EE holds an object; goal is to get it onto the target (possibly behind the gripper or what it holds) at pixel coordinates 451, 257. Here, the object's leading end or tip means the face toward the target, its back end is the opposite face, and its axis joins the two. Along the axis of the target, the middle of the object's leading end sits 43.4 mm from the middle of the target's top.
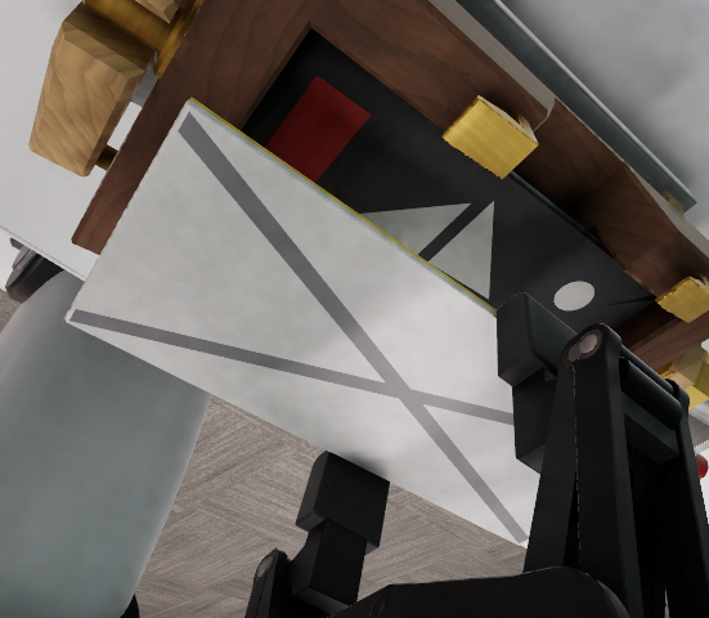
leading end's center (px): [405, 385]
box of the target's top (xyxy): [179, 14, 666, 390]
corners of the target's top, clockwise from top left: [311, 14], [666, 296], [527, 390], [179, 208]
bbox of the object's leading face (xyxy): [68, 95, 694, 538]
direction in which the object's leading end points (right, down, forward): [0.04, -0.64, 0.77]
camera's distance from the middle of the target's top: 15.8 cm
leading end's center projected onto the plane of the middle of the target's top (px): [392, 255]
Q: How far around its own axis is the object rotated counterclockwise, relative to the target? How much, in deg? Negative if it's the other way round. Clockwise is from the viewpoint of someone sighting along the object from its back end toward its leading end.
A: +1.3
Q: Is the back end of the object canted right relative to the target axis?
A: no
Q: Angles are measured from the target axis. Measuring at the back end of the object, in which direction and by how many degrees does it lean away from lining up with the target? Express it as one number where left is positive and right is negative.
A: +6.3°
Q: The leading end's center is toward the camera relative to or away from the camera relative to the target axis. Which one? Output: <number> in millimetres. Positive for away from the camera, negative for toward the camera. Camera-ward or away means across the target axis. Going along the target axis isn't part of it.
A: -3.9
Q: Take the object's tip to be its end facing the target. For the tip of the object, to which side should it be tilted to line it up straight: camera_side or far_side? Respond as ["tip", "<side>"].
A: ["tip", "camera_side"]
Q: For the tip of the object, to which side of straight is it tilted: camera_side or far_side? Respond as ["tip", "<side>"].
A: ["tip", "far_side"]
